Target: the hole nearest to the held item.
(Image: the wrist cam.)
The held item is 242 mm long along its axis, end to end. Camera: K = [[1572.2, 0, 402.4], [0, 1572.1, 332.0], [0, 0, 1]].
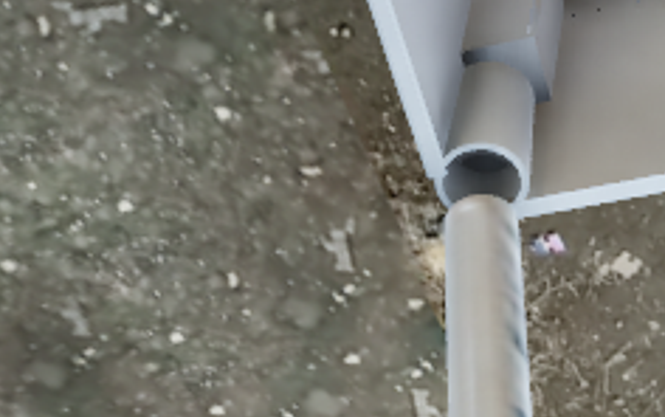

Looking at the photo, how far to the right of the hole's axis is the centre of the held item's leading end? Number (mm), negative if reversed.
0.6
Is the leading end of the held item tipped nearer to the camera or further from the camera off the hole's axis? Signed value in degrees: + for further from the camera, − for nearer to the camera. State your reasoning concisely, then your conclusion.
If it were straight, the held item would be seen about 36° from end-on
It's seen about 43° from end-on
Its rear end leans 43 - 36 = 7° further from the camera, so its leading end points nearer to the camera
=> -7
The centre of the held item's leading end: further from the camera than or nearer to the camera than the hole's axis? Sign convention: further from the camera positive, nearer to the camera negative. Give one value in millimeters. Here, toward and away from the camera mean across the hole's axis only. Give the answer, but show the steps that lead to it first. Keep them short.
Leading end at (481, 221), hole at (481, 182)
Gap along the axis ≈ 3.3 mm
Pushed straight in, it lands at (482, 211)
Its miss has a component of 28.1 px further from the camera
Scale that way ≈ 4.24 px/mm
Offset = 28.1 / 4.24 = 6.6 mm
=> 6.6
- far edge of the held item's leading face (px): (478, 247)
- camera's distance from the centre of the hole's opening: 30.4 cm
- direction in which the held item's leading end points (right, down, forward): [0.00, -0.74, 0.68]
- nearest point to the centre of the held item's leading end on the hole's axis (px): (480, 192)
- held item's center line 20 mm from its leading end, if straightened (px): (475, 285)
